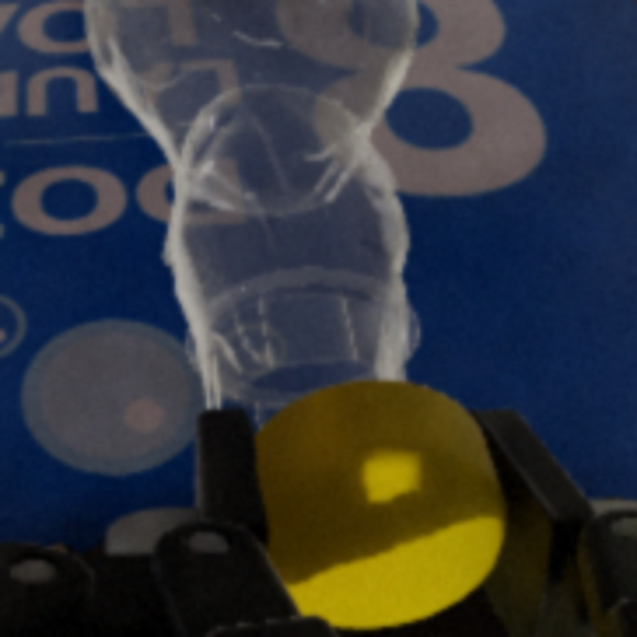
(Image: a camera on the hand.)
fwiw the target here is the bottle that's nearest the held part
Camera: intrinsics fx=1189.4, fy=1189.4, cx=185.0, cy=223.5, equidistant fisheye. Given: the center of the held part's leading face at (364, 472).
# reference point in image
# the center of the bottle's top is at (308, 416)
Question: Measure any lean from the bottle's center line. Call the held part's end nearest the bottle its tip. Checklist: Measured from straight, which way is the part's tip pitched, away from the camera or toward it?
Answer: The tip is pitched 15° away from the camera.

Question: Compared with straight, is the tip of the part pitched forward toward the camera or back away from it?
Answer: The tip is pitched back away from the camera.

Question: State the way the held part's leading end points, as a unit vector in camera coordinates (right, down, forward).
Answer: [-0.03, -0.53, 0.85]

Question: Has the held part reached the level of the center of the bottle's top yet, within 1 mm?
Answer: no

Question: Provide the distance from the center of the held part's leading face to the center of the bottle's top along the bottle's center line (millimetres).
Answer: 11.0

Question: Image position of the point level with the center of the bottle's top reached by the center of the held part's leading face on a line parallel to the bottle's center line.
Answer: (352, 408)
